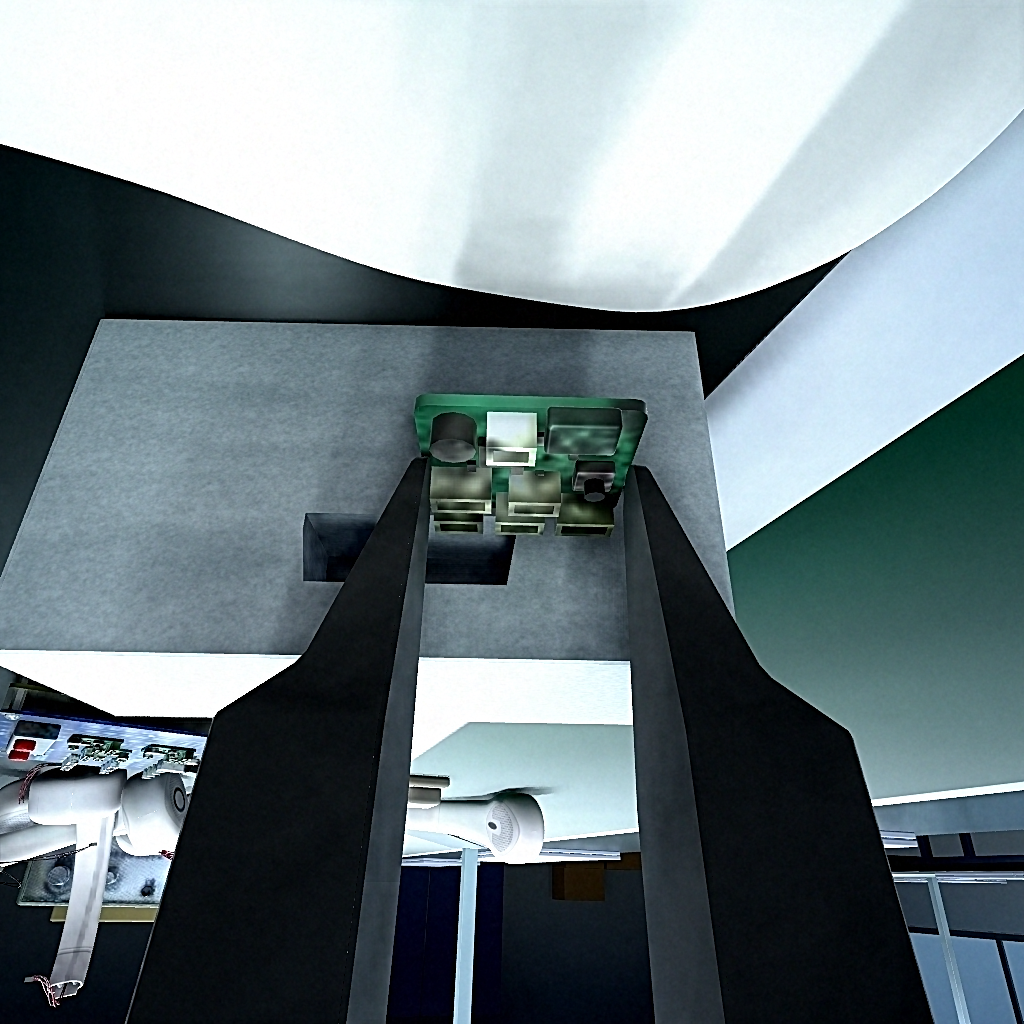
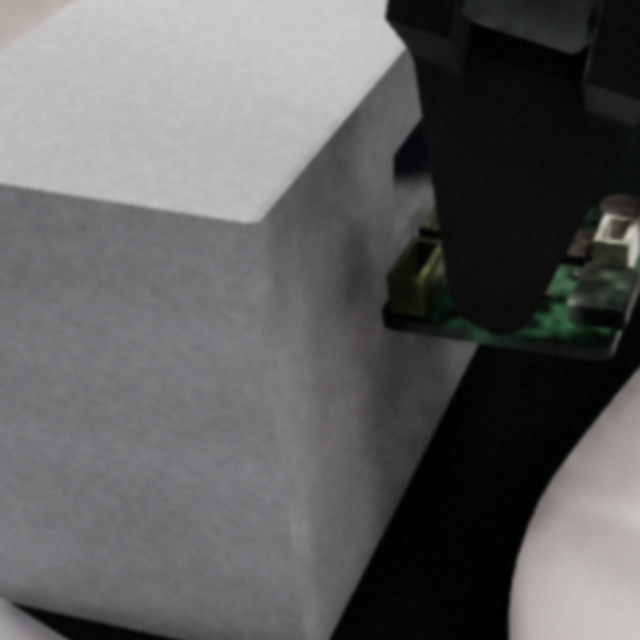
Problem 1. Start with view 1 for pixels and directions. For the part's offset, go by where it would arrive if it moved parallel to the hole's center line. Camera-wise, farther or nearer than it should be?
Farther
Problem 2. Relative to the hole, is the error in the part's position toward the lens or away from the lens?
Away from the lens
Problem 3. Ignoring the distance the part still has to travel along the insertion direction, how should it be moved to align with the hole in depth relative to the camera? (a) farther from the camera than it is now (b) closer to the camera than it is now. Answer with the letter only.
b
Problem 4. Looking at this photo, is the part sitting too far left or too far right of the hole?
It's sitting too far right.
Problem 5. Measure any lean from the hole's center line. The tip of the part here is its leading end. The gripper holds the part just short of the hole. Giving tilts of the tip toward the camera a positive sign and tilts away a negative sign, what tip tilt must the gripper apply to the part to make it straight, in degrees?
+2°
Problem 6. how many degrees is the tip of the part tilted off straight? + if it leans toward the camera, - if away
-2°
